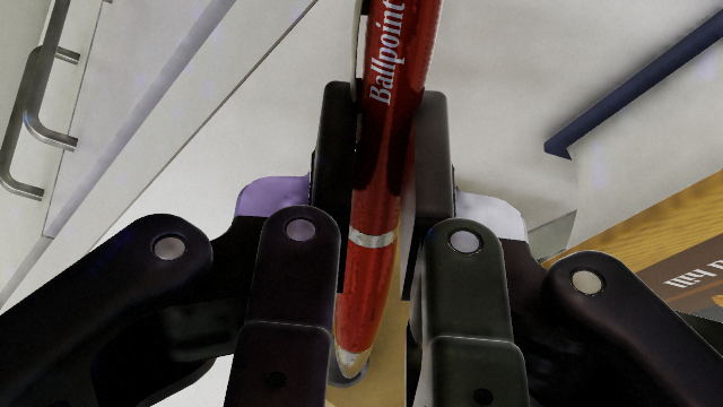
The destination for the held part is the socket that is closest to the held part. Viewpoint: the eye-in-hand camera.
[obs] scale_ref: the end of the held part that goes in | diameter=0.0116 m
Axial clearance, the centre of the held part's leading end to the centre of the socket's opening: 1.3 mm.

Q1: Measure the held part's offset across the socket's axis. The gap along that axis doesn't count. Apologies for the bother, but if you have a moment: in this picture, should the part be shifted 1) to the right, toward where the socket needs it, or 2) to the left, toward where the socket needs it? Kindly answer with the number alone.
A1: 2
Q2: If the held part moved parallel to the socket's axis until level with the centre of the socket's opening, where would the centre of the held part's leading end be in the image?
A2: (349, 374)
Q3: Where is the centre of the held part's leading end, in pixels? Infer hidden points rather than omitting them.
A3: (349, 373)
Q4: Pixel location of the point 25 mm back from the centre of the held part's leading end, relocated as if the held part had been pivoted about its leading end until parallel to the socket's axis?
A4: (351, 346)
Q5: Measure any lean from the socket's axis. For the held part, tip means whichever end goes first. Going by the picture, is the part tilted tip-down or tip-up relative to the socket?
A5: tip-down
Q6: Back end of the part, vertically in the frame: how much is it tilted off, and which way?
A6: 21.5°, up
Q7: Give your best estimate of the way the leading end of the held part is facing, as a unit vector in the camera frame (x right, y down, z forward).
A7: [-0.10, 0.73, 0.67]
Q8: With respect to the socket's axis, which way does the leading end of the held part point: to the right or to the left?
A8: Left
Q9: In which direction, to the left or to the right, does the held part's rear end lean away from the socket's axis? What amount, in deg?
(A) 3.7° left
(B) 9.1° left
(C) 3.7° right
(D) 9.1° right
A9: C
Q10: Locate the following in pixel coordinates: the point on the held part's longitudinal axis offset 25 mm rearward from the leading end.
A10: (358, 311)
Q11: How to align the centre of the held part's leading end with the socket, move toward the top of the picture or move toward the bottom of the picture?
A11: Up
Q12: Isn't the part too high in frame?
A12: No
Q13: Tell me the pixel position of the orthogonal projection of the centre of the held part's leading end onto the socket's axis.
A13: (342, 359)
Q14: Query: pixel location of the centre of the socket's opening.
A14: (342, 360)
